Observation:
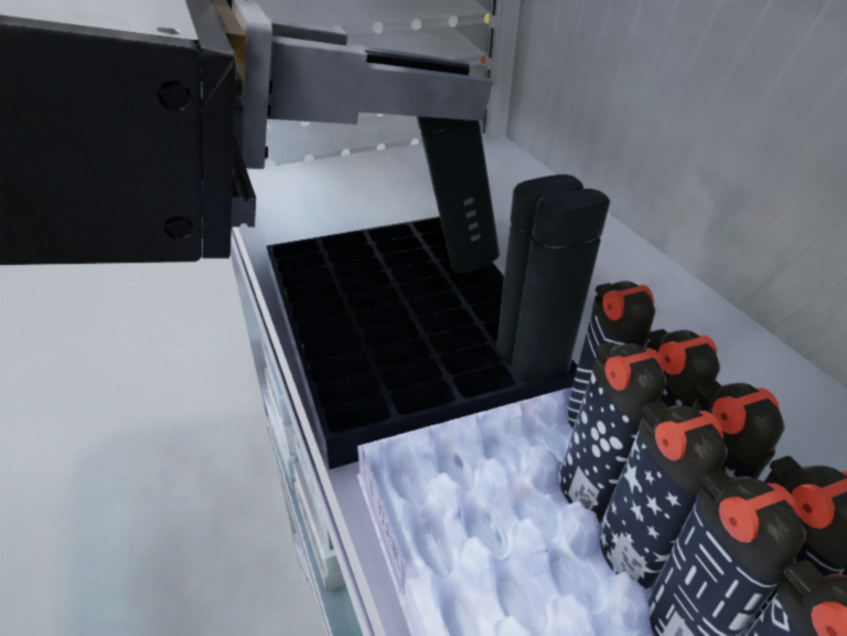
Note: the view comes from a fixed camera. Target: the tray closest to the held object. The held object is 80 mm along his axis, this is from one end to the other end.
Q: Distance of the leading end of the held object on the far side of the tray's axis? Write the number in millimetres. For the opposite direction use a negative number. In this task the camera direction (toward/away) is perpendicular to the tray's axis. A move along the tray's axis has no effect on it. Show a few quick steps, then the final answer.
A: Bottom at [476, 261], tray at [469, 270]
Gap along the axis ≈ 3.5 mm
Pushed straight in, it lands at [475, 268]
Its miss has a component of 2.4 px away from the camera
Scale that way ≈ 1.27 px/mm
Offset = 2.4 / 1.27 = 1.9 mm
Answer: +1.9

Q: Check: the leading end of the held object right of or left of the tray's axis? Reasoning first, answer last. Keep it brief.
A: Bottom at [476, 261], tray at [469, 270]
Gap along the axis ≈ 3.5 mm
Pushed straight in, it lands at [475, 268]
Its miss has a component of 5.6 px right
Scale that way ≈ 2.26 px/mm
Offset = 5.6 / 2.26 = 2.5 mm
Answer: Right

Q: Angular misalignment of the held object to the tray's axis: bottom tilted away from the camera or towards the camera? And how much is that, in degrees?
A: Away, 8°

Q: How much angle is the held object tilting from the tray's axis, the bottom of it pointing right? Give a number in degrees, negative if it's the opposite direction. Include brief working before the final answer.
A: Bottom at [476, 261]
50 mm back along its center line: [456, 162]
If it were straight, that would be at [485, 153]
The difference has a component of 27.9 px left
At about 2.61 px/mm, that's 27.9 / 2.61 = 10.7 mm
Its tail end leans asin(10.7 / 50) = 12° that way, so its bottom points right
Answer: +12

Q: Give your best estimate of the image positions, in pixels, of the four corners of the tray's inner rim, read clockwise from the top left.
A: [411, 222], [450, 216], [544, 330], [494, 342]

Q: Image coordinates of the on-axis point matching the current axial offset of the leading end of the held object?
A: [470, 263]
